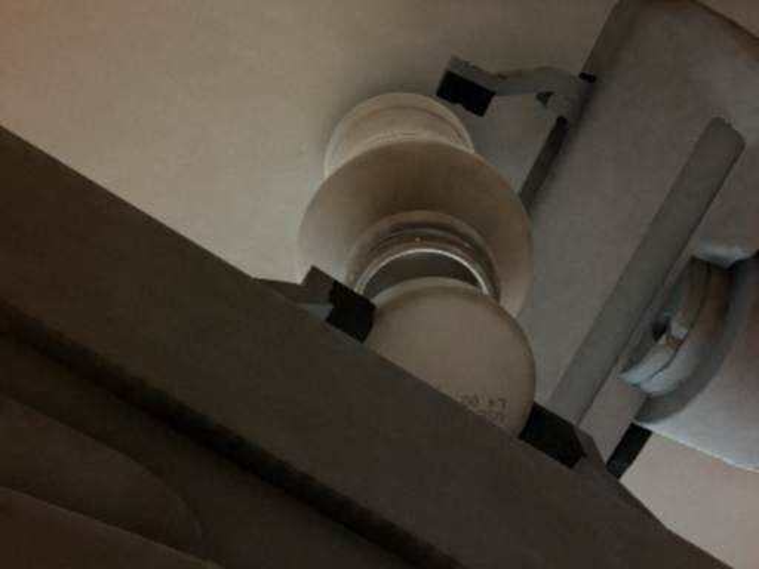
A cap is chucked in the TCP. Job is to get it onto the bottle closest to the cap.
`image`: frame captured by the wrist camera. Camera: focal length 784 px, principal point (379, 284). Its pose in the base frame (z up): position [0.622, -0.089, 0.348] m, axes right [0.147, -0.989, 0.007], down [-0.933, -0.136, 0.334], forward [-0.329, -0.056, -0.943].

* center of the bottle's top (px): (423, 313)
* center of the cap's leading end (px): (431, 369)
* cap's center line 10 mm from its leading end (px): (438, 381)
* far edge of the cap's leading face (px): (447, 457)
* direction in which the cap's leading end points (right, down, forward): [-0.06, -0.13, 0.99]
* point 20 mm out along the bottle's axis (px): (429, 349)
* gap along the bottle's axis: 21.7 mm
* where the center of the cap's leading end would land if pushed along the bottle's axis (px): (425, 328)
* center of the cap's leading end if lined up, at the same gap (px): (429, 352)
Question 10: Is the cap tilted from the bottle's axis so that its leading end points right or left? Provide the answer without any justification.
left
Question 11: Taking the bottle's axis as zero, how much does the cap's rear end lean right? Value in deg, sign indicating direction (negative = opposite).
5
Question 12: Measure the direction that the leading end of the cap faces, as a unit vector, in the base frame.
[-0.22, 0.03, -0.98]
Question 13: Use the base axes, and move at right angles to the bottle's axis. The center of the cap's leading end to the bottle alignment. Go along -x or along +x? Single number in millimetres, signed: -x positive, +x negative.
-3.7
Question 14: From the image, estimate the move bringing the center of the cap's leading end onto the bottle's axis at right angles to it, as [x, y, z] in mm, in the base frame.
[3.7, 1.1, 0.0]
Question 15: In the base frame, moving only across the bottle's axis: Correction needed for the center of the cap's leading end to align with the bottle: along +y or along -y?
+y
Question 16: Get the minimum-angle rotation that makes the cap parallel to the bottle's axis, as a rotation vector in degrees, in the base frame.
[-1, -13, 0]
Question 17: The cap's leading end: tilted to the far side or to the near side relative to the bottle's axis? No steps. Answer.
far side
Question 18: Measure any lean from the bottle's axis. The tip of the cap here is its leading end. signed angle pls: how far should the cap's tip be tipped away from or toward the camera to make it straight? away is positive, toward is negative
-12°
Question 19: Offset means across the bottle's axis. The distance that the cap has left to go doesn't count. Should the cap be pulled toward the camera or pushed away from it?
pulled
